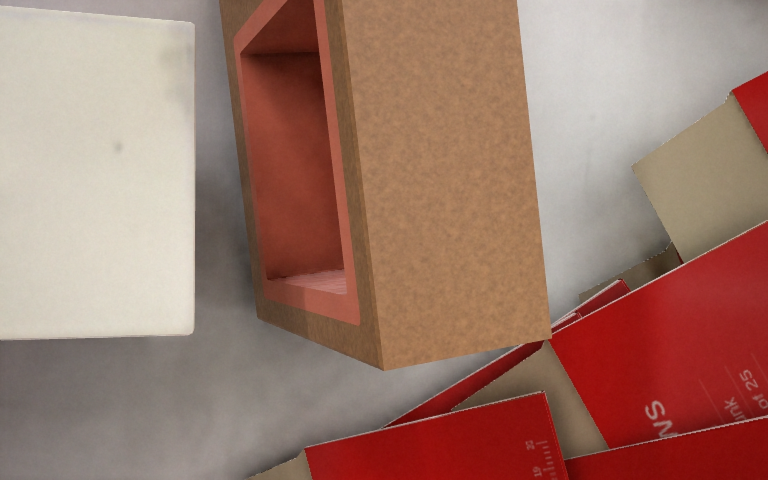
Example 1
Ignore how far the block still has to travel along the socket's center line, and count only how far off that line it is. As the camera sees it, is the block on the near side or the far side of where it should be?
the far side
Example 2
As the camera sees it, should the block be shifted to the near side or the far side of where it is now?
the near side
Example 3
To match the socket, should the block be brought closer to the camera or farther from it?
Closer
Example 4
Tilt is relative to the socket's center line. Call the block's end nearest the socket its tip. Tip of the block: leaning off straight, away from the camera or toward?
Toward
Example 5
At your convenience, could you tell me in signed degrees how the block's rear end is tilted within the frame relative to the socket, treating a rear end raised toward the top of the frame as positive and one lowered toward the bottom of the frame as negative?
+7°
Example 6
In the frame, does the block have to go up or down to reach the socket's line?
It has to go up in the frame.
